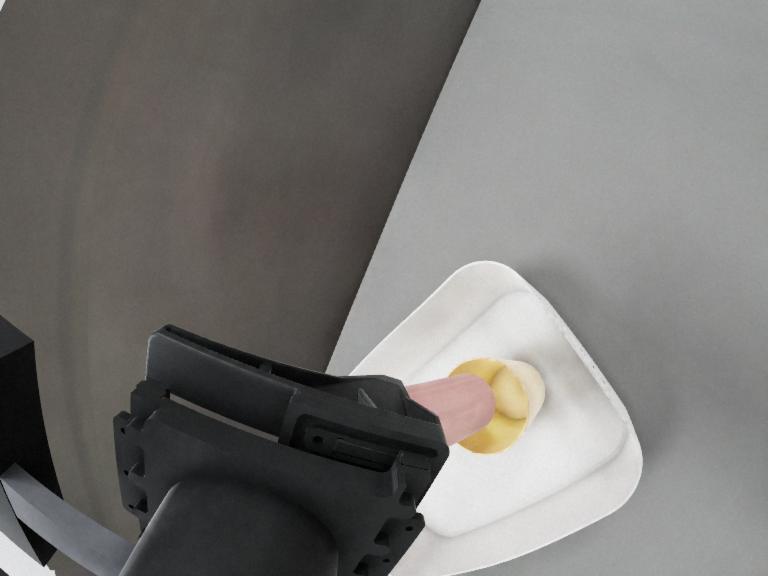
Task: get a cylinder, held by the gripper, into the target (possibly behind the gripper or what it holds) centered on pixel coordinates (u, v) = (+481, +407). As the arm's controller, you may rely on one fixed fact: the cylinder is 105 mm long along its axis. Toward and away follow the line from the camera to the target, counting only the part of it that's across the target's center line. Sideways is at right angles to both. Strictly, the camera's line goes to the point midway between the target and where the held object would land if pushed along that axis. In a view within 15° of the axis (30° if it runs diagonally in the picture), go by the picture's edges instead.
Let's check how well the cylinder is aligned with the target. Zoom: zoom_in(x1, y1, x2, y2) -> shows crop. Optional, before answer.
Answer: zoom_in(400, 290, 590, 480)
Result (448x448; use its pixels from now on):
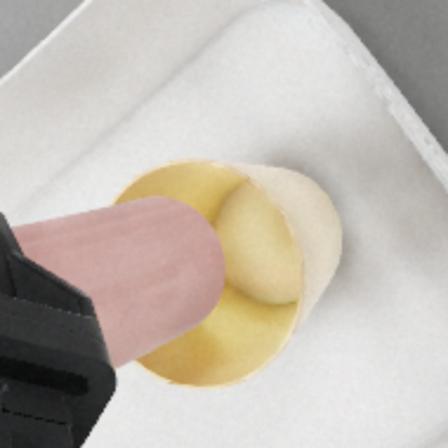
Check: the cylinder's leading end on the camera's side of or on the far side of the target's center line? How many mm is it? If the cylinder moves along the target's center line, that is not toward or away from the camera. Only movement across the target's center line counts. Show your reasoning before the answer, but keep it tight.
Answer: Leading end at (161, 266), target at (191, 277)
Gap along the axis ≈ 10.6 mm
Pushed straight in, it lands at (176, 260)
Its miss has a component of 7.2 px away from the camera
Scale that way ≈ 2.76 px/mm
Offset = 7.2 / 2.76 = 2.6 mm
Final answer: Far side, 2.6 mm
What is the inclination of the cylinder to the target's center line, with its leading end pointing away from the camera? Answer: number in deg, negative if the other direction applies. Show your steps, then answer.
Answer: If it were straight, the cylinder would be seen about 30° from end-on
It's seen about 30° from end-on
Its back end leans 30 - 30 = 0°
Final answer: 0
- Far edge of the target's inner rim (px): (102, 311)
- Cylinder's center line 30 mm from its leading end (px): (111, 285)
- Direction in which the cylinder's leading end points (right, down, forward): [0.66, 0.09, 0.75]
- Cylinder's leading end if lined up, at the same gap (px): (175, 283)
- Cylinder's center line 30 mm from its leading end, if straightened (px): (110, 285)
